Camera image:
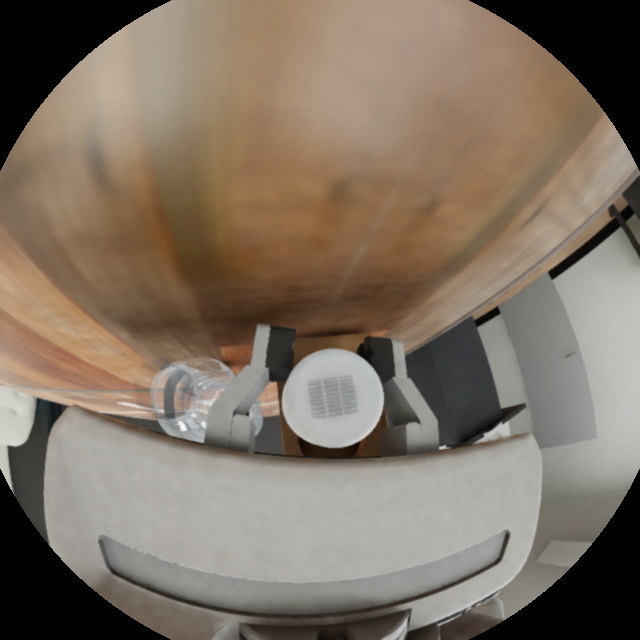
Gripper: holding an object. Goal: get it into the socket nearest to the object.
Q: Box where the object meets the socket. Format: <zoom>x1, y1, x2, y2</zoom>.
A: <zoom>220, 290, 450, 520</zoom>
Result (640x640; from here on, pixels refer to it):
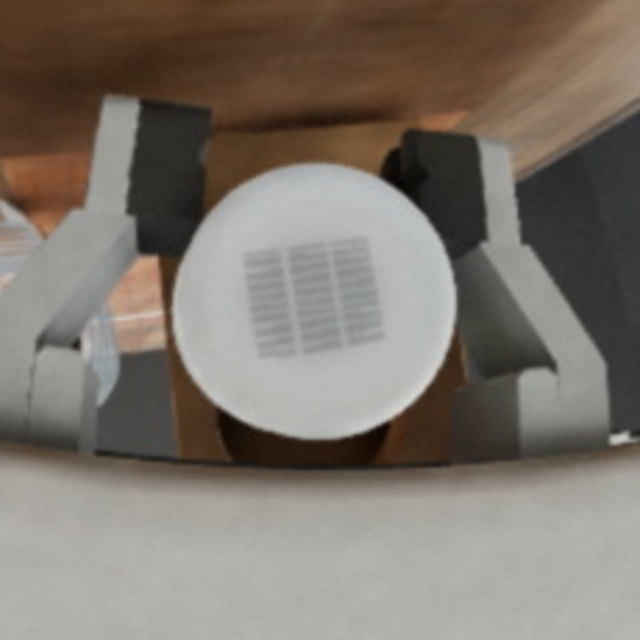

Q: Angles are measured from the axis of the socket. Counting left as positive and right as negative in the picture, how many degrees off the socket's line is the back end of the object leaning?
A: -4°

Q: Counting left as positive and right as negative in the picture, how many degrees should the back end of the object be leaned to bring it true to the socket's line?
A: 4°

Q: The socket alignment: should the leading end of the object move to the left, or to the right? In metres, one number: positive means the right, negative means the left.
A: 0.0077

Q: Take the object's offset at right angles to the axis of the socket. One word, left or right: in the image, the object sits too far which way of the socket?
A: left

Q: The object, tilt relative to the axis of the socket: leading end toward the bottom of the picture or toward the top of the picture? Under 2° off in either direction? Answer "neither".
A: neither

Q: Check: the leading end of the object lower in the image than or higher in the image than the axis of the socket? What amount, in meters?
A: higher, 0.0173 m

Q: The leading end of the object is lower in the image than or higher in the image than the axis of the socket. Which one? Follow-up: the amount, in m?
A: higher, 0.0173 m

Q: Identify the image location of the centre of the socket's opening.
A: (313, 415)

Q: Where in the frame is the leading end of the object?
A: (294, 311)

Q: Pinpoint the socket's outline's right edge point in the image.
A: (406, 410)

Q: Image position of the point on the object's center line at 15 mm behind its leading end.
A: (319, 300)

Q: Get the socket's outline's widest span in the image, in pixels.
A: 191 px

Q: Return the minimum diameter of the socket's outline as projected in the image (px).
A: 183 px

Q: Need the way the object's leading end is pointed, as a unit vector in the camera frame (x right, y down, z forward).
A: [-0.17, 0.41, 0.90]

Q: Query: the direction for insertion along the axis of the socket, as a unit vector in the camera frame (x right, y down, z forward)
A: [-0.10, 0.40, 0.91]

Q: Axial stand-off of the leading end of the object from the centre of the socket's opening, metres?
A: Unclear from nearly end-on: about 0.0310 to 0.0450 m. A side view would settle it.

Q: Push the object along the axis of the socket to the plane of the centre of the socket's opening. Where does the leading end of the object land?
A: (272, 324)
